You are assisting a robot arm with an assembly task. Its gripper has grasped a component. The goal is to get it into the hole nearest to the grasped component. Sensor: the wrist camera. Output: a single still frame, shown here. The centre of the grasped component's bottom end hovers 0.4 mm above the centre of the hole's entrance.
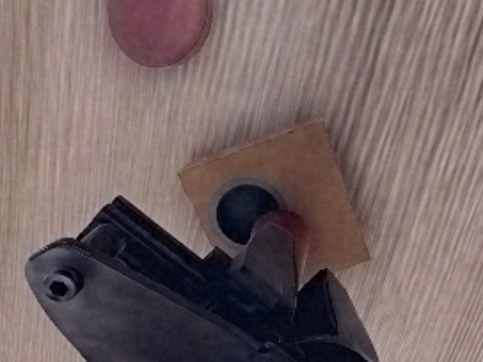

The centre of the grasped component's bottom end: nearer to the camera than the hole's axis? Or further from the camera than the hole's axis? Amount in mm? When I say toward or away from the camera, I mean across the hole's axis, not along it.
Further, 7.9 mm

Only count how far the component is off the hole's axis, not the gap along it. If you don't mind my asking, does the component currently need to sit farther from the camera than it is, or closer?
closer

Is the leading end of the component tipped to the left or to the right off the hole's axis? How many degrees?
Left, 1 deg

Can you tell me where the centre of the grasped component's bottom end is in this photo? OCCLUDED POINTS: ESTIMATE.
[280, 237]

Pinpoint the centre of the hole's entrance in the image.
[248, 215]

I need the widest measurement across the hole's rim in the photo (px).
64 px

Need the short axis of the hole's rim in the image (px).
60 px

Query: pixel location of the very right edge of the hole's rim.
[280, 218]

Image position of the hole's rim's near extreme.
[250, 184]

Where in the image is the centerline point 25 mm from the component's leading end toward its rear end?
[281, 259]

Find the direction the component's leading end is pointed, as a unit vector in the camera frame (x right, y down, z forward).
[-0.12, -0.31, 0.94]

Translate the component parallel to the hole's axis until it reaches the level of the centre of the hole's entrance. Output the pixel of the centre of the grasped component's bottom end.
[280, 237]

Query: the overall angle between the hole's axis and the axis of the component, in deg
1 deg
